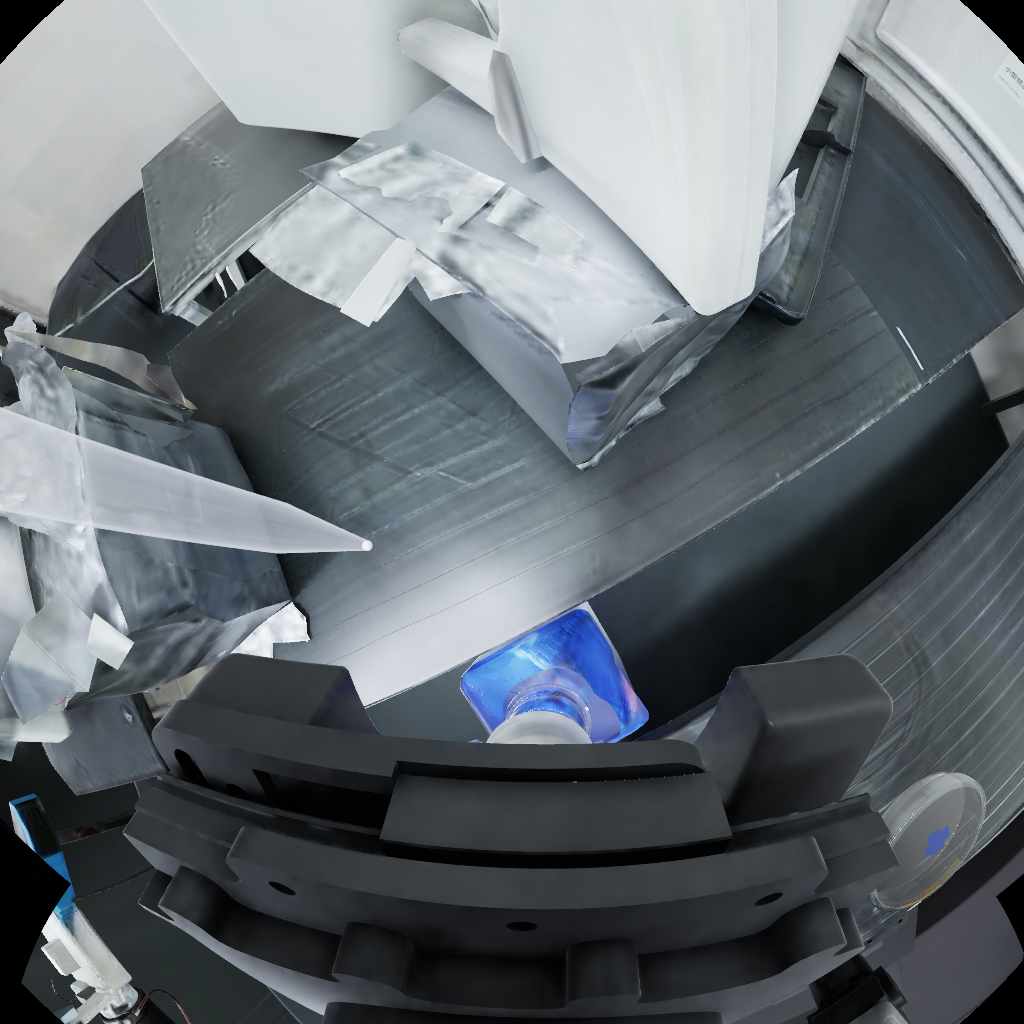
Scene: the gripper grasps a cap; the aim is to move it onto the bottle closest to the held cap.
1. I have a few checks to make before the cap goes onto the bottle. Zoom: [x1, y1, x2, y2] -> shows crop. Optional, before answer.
[470, 680, 630, 840]
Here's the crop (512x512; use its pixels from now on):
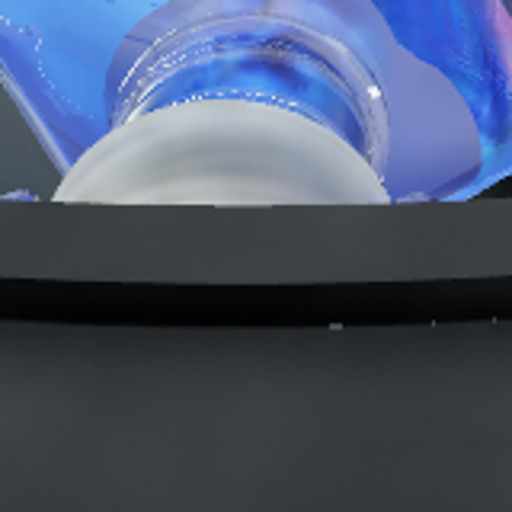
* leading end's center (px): (220, 260)
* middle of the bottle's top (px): (230, 210)
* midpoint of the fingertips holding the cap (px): (207, 227)
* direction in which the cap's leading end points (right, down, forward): [0.06, 0.09, 0.99]
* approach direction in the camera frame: [0.12, 0.08, 0.99]
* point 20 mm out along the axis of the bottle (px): (218, 280)
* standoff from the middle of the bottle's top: 14.3 mm
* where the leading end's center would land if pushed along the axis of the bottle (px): (228, 211)

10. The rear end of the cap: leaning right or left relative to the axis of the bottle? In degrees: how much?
right, 4°

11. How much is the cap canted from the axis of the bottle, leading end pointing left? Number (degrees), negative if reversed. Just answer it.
4

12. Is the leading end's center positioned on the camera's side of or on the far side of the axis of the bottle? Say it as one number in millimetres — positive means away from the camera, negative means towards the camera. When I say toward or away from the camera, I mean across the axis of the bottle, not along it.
0.2
